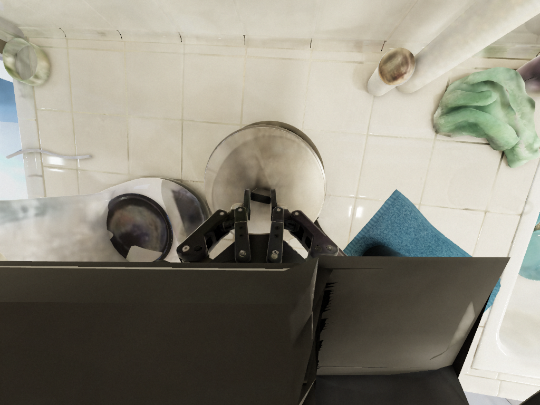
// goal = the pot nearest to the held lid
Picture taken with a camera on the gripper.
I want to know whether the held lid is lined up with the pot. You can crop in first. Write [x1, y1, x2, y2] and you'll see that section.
[160, 50, 400, 290]
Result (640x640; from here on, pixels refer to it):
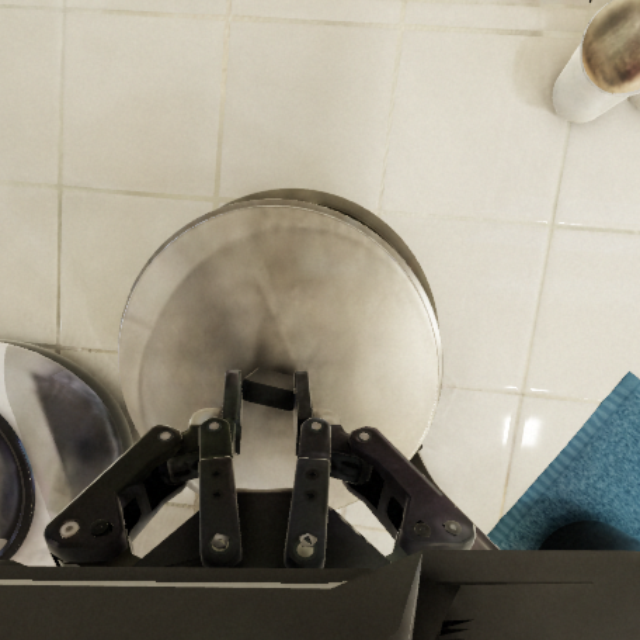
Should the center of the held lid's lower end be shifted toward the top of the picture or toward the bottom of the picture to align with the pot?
up
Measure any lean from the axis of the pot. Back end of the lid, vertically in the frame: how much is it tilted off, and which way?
10°, down
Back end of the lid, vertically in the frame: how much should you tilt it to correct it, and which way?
10°, up
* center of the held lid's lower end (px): [277, 375]
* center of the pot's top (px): [287, 348]
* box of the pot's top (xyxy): [143, 188, 439, 492]
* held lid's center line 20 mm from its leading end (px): [272, 385]
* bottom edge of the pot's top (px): [287, 492]
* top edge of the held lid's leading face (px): [272, 197]
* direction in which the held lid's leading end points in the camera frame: [0.07, -0.32, 0.95]
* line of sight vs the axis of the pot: 6°
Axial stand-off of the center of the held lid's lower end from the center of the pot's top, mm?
Hard to tell from nearly end-on: about 13 to 40 mm. A side view would settle it.
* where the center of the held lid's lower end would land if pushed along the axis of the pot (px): [280, 373]
